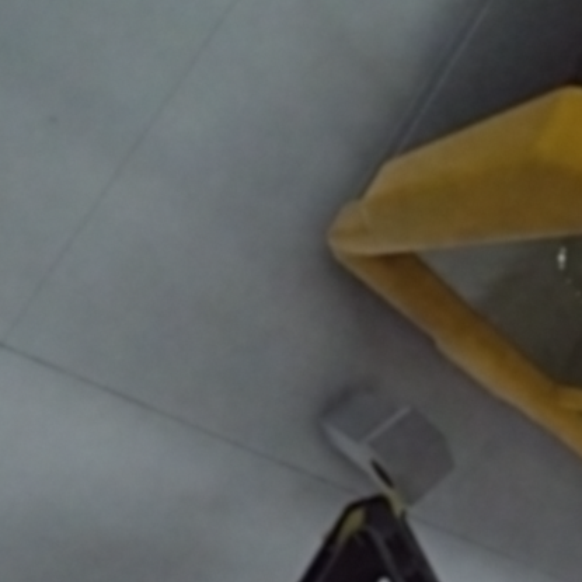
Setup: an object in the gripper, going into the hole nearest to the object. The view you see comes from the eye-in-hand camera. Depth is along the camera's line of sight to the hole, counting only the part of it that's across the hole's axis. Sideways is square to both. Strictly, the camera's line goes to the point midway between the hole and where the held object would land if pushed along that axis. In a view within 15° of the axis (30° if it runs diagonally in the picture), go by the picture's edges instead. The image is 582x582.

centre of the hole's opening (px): [381, 474]
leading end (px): [396, 498]
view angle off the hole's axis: 76°
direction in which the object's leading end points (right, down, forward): [0.77, -0.54, 0.34]
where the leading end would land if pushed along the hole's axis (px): [401, 493]
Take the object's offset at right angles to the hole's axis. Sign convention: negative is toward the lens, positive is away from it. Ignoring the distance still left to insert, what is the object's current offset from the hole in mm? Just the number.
-4.3
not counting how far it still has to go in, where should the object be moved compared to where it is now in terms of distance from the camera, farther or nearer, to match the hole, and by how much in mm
farther, 4.3 mm
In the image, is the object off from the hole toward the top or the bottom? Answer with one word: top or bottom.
bottom
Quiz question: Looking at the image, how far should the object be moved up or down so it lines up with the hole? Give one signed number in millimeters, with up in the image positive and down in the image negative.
+8.3 mm
